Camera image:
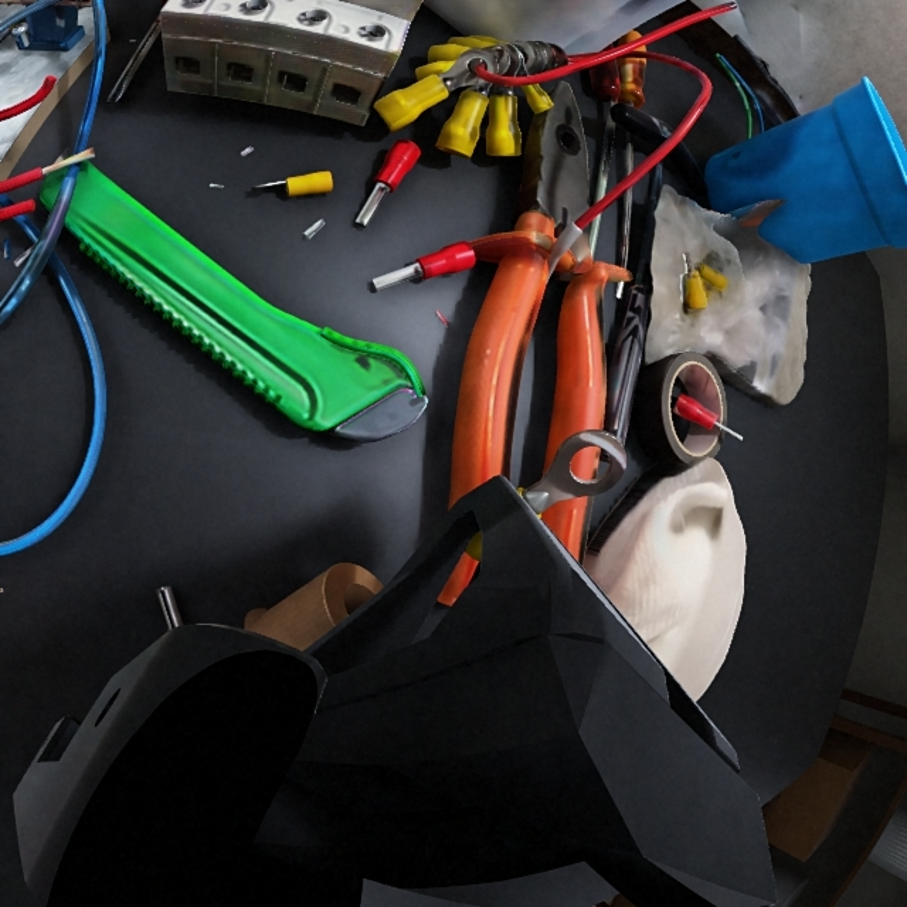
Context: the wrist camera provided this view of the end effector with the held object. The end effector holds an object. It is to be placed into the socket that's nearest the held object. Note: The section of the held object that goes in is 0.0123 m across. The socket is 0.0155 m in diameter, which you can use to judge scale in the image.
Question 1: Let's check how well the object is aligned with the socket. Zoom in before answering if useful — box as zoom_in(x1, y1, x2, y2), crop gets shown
zoom_in(220, 430, 630, 840)
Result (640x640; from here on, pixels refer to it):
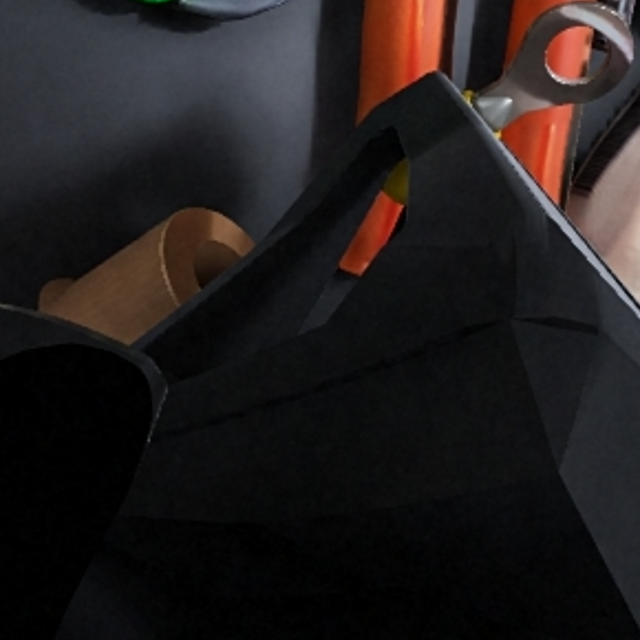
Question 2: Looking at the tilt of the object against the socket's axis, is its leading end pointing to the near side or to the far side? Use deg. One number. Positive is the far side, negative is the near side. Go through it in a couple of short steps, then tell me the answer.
If it were straight, the object would be seen about 69° from end-on
It's seen about 64° from end-on
Its rear end leans 69 - 64 = 5° to the near side, so its leading end points to the far side
So: 5
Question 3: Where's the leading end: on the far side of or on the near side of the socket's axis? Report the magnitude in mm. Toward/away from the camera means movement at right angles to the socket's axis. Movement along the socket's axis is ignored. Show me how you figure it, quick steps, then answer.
Leading end at (390, 173), socket at (227, 280)
Gap along the axis ≈ 31.7 mm
Pushed straight in, it lands at (251, 259)
Its miss has a component of 31.6 px to the far side
Scale that way ≈ 3.2 px/mm
Offset = 31.6 / 3.2 = 9.9 mm
So: 9.9 mm to the far side
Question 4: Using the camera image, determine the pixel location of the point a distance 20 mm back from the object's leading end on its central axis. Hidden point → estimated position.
(489, 110)
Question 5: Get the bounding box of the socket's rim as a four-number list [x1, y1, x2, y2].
[193, 240, 259, 322]
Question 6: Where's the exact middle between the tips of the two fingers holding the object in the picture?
(434, 123)
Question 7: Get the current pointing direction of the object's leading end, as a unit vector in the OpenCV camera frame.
[-0.75, 0.55, 0.37]
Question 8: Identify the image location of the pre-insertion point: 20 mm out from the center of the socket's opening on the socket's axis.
(315, 227)
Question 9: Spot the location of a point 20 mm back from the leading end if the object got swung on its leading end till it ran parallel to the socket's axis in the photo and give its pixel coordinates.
(490, 107)
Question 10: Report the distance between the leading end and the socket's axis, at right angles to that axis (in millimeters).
9.9
